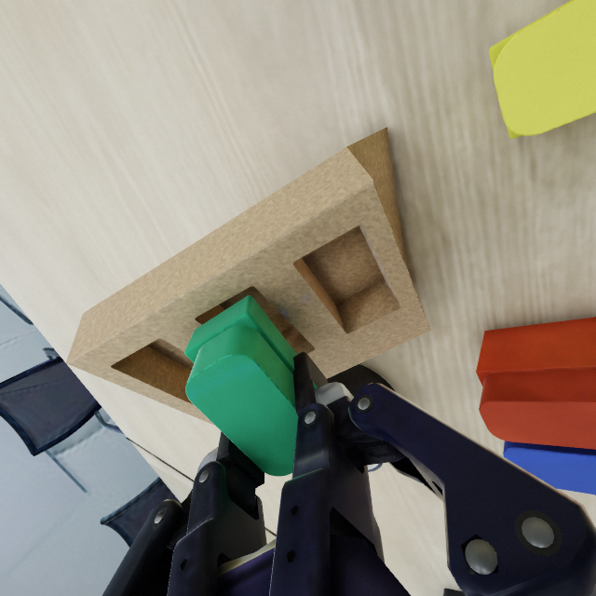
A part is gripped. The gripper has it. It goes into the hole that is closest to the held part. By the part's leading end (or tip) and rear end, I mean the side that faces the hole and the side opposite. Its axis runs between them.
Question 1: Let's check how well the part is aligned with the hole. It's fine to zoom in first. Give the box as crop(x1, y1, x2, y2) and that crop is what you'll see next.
crop(60, 230, 350, 520)
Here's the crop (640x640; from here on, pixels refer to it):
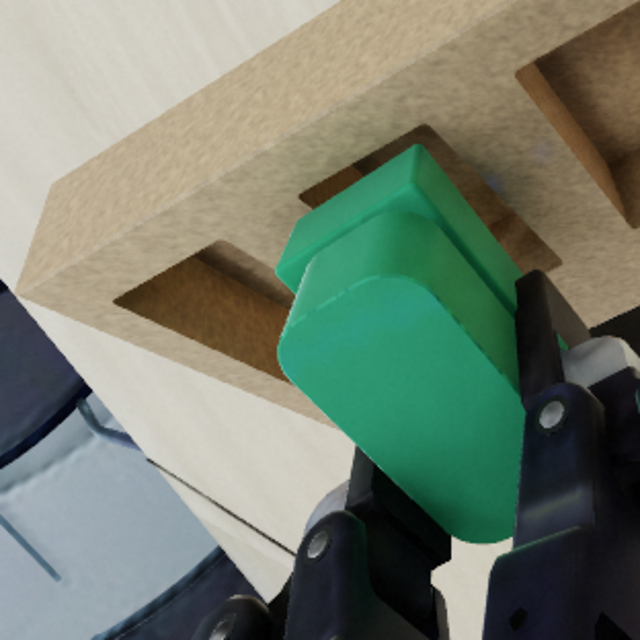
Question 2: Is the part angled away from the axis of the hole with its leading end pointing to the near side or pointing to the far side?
Far side
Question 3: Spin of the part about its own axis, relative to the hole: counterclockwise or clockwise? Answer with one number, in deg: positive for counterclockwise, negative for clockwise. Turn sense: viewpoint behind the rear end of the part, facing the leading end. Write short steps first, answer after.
Across its leading end, its midline runs from (387, 325) to (507, 253)
Matched to the hole, that would run from (386, 324) to (508, 254)
So it's rolled about 1° counterclockwise
Answer: 1
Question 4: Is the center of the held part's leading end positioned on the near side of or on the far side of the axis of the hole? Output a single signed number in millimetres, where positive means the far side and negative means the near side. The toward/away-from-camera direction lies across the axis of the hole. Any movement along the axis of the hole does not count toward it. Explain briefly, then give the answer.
Leading end at (446, 290), hole at (445, 234)
Gap along the axis ≈ 15.0 mm
Pushed straight in, it lands at (438, 235)
Its miss has a component of 0.1 px to the far side
Scale that way ≈ 2.7 px/mm
Offset = 0.1 / 2.7 = 0.0 mm
Answer: 0.0
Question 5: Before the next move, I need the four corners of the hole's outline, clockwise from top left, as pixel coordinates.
(294, 196), (425, 121), (565, 263), (459, 315)
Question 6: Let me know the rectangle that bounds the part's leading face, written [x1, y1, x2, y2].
[292, 140, 582, 414]
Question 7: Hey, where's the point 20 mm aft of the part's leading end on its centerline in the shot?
(443, 351)
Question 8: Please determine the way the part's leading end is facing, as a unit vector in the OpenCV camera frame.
[-0.08, -0.40, 0.91]
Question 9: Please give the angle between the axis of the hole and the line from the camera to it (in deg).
52
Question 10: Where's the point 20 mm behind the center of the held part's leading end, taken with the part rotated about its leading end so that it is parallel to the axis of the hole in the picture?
(459, 375)
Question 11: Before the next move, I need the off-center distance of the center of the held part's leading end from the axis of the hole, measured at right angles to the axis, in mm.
1.7
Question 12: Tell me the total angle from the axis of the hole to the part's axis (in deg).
23
